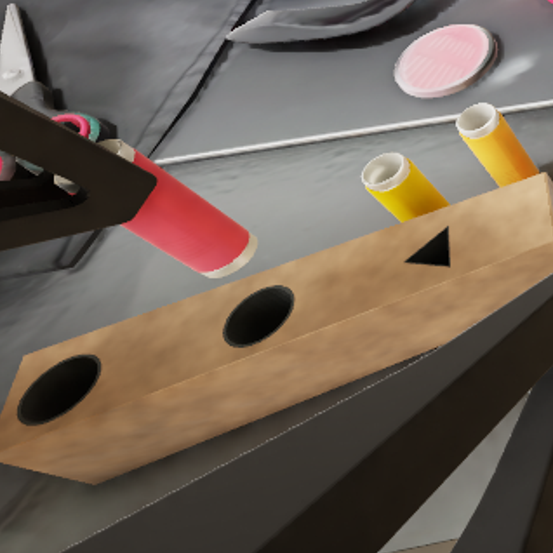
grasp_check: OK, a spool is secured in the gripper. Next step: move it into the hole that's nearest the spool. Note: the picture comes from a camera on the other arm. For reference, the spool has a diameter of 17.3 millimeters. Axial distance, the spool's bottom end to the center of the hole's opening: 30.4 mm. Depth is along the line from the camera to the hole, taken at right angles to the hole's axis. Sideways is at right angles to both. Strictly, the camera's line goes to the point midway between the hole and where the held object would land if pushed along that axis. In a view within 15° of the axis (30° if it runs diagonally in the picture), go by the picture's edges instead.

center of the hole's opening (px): x=259, y=315
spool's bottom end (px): x=231, y=256
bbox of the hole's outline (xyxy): [226, 288, 291, 344]
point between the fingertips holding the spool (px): x=129, y=192
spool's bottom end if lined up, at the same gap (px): x=200, y=281
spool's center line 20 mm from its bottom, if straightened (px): x=189, y=228
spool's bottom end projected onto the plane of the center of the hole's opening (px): x=286, y=292
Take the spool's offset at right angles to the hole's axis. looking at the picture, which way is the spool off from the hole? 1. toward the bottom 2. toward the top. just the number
2
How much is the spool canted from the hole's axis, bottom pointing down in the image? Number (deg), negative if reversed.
1
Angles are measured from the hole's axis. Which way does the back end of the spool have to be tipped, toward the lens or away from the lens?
Toward the lens
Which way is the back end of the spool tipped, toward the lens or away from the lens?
Away from the lens
